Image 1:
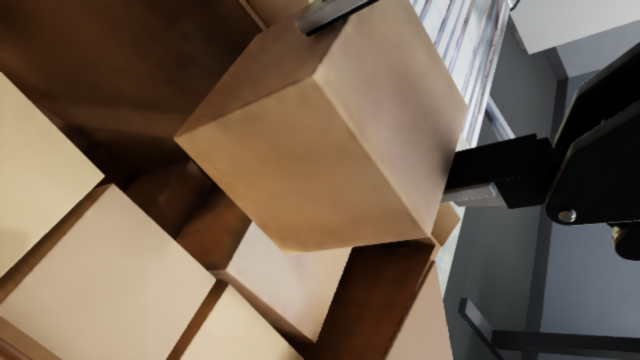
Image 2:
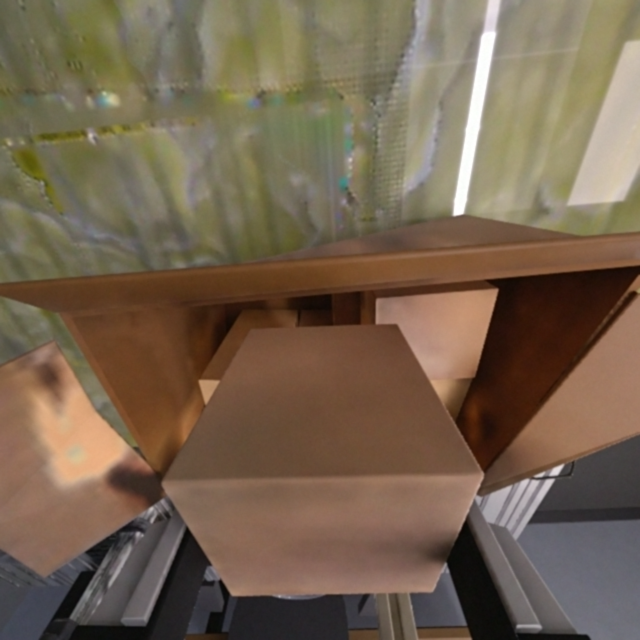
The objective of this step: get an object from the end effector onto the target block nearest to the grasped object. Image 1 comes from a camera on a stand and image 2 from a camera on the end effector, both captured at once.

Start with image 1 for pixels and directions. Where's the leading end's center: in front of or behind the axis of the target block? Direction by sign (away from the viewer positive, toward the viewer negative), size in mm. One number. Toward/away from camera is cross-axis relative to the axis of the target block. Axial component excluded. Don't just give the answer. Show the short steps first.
Image 1: leading end at (270, 143), target block at (173, 210)
Image 2: leading end at (326, 381), target block at (348, 304)
Let g be the gap along the axis, d the offset away from image 1's camera, and s the offset downward in image 1
s ≈ -17.1 mm
In image 1 it looks 37.3 mm out along the axis: 0.52 g + 0.85 d + 0.06 s = 37.3
In image 2 it looks 30.5 mm out along the axis: 0.43 g - 0.61 d + 0.67 s = 30.5
Solving: g = 86.5 mm, d = -7.8 mm
So: -7.8
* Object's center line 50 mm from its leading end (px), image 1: (385, 108)
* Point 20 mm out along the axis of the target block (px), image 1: (196, 205)
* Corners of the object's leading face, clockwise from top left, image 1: (256, 35), (341, 148), (285, 256), (169, 136)
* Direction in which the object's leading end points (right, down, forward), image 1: [-0.74, 0.15, 0.66]
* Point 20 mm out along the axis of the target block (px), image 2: (351, 316)
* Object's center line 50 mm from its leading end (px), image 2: (331, 514)
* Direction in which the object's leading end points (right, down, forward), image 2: [0.00, -0.47, 0.88]
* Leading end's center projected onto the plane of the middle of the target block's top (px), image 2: (323, 301)
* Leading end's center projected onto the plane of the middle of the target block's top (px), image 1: (150, 180)
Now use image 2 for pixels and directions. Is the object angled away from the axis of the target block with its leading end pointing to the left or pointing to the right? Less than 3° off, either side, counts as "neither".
neither
